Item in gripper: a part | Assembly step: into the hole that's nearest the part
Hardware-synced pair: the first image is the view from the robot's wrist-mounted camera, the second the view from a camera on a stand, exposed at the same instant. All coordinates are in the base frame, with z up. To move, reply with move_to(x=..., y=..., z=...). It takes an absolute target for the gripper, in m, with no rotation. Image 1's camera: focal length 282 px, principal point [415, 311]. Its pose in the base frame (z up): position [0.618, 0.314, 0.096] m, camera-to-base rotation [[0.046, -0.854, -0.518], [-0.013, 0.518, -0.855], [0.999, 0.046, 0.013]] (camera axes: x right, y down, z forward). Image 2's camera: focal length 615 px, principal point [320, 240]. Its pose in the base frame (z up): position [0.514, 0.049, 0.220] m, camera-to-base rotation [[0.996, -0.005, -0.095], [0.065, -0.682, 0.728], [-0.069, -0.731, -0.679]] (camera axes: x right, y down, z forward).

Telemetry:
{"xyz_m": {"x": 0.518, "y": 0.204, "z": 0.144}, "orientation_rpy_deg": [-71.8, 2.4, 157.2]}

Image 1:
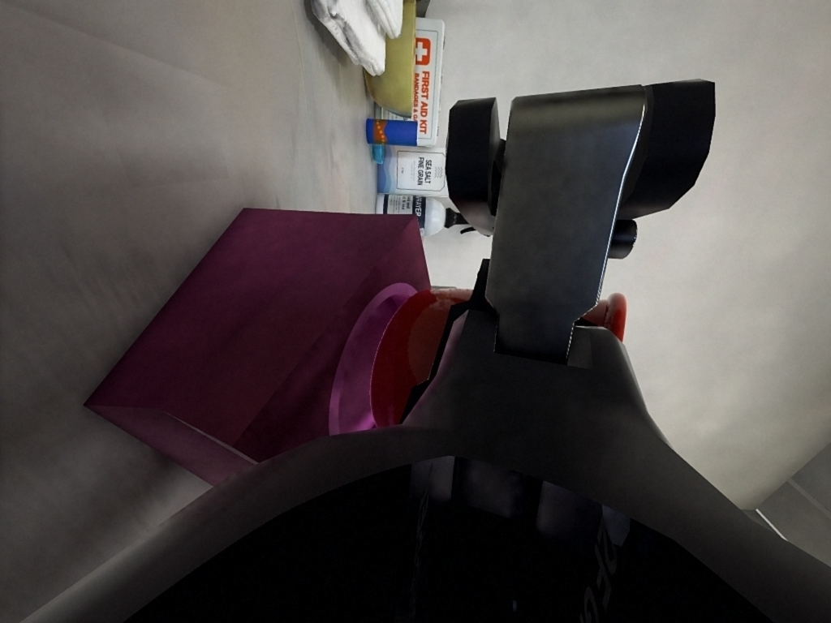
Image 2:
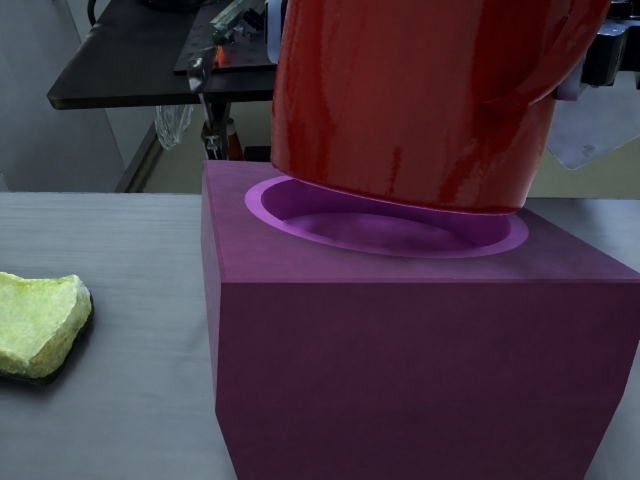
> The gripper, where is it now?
{"x": 0.518, "y": 0.204, "z": 0.144}
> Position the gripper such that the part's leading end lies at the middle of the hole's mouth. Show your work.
Now at {"x": 0.518, "y": 0.204, "z": 0.144}
Move by {"x": -0.002, "y": 0.006, "z": -0.013}
x: 0.518 - 0.002 = 0.516
y: 0.204 + 0.006 = 0.210
z: 0.144 - 0.013 = 0.131
=> move_to(x=0.516, y=0.210, z=0.131)
